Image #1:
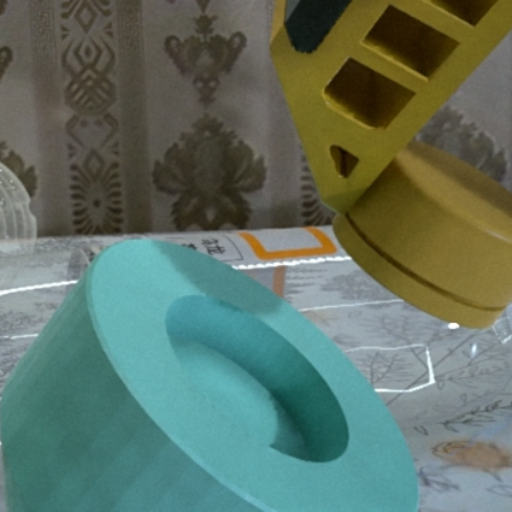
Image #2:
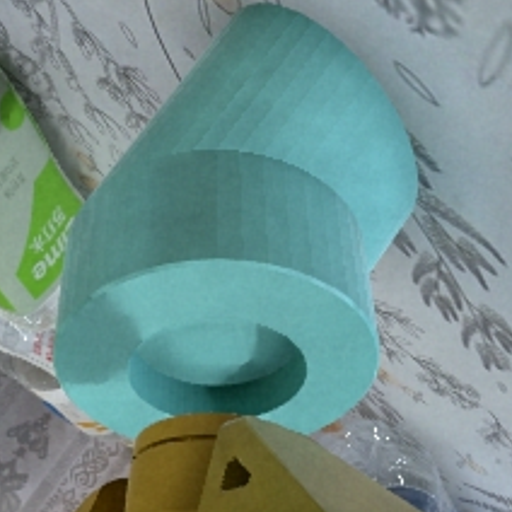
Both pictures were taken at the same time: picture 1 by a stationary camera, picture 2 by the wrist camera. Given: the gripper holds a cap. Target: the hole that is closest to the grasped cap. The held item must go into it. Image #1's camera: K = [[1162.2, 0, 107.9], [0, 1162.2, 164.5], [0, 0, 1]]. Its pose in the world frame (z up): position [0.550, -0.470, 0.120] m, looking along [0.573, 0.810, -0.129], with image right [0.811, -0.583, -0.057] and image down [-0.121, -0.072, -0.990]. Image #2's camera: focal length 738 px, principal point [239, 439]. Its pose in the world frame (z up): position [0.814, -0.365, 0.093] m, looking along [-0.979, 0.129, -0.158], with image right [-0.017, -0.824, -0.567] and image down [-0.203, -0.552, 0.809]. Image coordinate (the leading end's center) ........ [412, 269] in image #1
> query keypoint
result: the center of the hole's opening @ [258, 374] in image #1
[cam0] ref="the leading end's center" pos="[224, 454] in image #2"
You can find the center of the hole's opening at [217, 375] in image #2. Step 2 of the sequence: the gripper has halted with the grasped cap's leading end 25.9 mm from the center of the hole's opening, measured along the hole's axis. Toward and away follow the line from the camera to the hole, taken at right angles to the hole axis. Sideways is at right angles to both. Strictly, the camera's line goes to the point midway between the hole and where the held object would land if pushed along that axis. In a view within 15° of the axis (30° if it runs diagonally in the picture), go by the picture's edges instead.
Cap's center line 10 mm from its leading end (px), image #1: [446, 219]
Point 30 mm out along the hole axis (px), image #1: [374, 237]
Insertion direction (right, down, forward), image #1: [-0.54, 0.75, 0.38]
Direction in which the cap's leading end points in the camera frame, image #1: [-0.44, 0.82, 0.37]
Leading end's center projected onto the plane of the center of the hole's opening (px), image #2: [222, 328]
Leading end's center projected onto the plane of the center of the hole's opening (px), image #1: [315, 380]
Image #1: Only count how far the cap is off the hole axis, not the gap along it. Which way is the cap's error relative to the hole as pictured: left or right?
Right
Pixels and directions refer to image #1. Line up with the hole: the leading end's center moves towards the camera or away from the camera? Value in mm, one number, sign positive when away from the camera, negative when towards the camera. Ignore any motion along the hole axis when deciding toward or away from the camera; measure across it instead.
-12.9
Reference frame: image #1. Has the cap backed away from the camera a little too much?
Yes
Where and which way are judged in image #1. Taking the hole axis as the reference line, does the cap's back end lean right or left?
Left
